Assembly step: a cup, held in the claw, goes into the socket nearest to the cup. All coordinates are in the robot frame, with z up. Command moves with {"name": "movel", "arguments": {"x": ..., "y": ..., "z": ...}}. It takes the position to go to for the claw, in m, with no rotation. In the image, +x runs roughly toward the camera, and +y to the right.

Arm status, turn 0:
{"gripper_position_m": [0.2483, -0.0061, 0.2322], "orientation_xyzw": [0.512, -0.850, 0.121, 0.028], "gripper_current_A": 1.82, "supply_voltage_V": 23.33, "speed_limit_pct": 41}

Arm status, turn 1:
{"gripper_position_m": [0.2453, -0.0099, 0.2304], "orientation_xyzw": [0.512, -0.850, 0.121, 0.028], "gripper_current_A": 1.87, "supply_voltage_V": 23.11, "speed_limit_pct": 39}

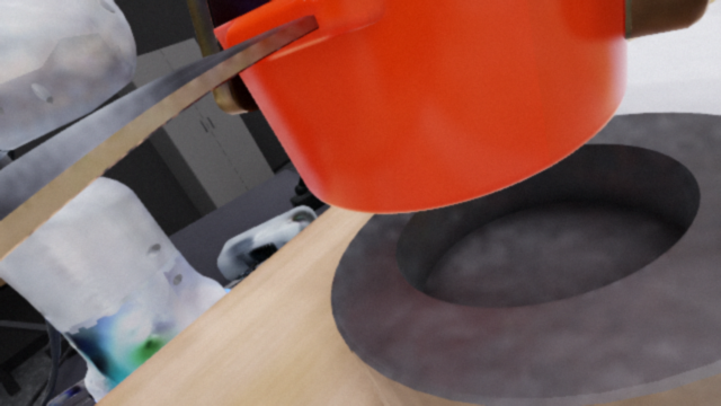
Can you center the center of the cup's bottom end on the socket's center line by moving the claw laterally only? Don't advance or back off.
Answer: {"name": "movel", "arguments": {"x": 0.2373, "y": -0.0005, "z": 0.2304}}
